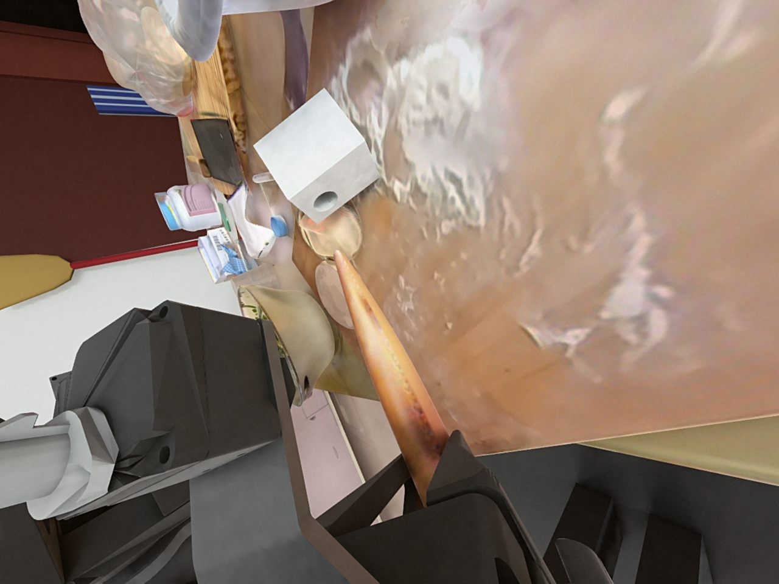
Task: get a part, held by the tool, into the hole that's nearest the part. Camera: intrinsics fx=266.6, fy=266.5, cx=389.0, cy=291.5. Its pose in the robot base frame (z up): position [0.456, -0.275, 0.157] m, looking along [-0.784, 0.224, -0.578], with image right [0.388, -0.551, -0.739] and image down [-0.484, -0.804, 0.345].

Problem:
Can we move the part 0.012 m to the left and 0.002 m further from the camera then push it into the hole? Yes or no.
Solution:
No. That move goes the wrong way. Tilt the part's rear end 8 deg to the right, pivoting on its leading end. Shift the part 0.012 m to the right and 0.002 m further from the camera. Then slide it straight in.

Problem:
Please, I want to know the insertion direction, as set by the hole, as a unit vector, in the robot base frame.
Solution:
[0.00, 1.00, 0.00]

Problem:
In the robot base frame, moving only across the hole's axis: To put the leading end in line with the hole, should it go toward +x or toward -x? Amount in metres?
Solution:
+x, 0.005 m

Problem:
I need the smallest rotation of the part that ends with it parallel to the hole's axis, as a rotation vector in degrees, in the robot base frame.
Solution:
[6, 0, 5]
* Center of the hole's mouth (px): [325, 201]
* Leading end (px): [336, 251]
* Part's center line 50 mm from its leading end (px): [370, 324]
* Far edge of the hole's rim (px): [329, 208]
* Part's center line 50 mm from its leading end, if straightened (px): [381, 318]
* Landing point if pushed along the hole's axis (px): [309, 210]
